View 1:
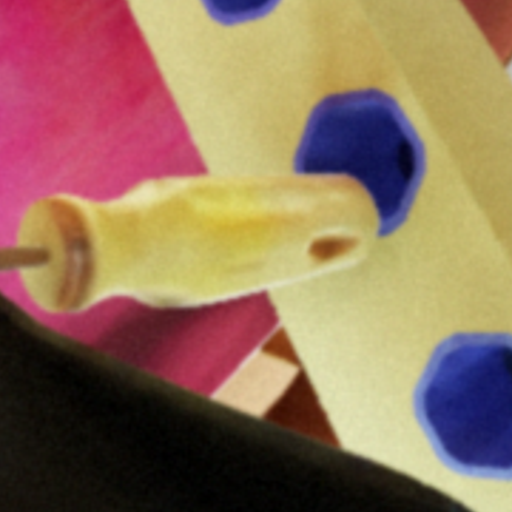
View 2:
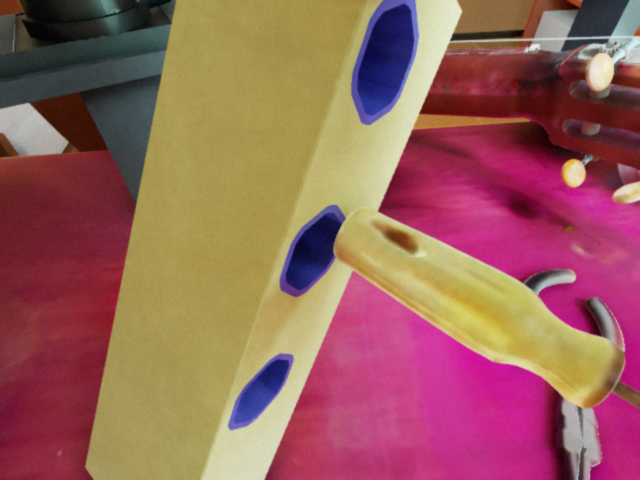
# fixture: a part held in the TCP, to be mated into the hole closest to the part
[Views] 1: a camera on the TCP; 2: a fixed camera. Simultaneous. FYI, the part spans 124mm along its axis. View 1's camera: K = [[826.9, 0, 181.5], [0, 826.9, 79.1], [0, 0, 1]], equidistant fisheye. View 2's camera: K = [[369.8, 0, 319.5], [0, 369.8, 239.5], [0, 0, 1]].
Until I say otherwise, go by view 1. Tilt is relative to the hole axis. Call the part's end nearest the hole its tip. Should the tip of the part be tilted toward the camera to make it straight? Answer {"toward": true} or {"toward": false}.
{"toward": false}
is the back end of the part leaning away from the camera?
yes
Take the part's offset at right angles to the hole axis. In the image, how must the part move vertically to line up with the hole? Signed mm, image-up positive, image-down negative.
+10.0 mm
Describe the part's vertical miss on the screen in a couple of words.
Too far down
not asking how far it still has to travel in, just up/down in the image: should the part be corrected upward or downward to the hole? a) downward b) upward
b
